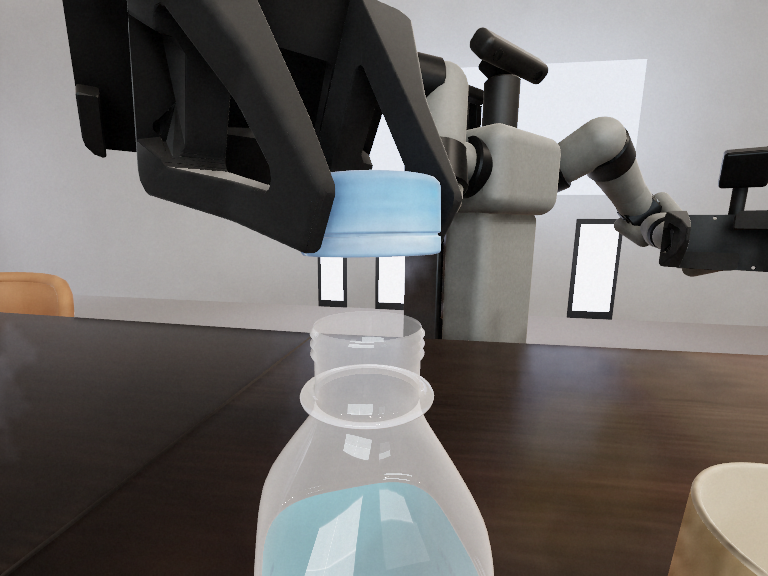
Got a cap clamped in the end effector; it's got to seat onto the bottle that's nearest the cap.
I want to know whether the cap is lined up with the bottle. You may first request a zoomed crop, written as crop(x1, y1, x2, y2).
crop(250, 140, 490, 380)
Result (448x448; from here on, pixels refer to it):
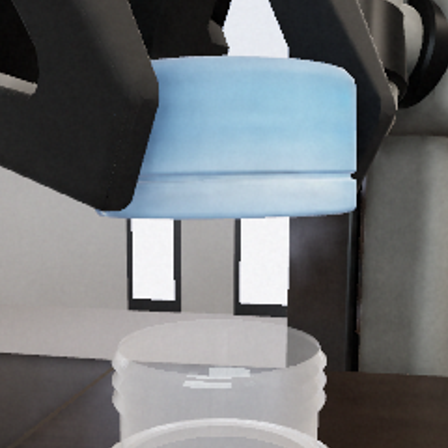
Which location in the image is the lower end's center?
(226, 212)
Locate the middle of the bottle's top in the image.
(219, 348)
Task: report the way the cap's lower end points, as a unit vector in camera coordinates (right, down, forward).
[0.02, 0.99, 0.14]
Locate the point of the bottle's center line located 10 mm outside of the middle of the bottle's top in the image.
(220, 270)
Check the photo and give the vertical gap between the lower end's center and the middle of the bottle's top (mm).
17.3 mm
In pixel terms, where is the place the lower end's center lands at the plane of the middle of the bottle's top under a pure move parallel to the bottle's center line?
(225, 352)
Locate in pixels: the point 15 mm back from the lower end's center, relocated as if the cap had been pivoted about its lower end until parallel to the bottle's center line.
(227, 82)
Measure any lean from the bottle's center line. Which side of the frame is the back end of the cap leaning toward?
Left
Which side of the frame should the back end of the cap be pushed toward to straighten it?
Right
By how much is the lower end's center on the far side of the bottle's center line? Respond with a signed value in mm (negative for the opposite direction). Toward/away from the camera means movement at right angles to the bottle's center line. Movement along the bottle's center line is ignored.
-1.8
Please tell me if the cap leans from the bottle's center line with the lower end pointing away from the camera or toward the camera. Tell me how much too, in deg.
toward, 2 deg
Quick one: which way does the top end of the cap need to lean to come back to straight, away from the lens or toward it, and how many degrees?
Toward the lens, 2°
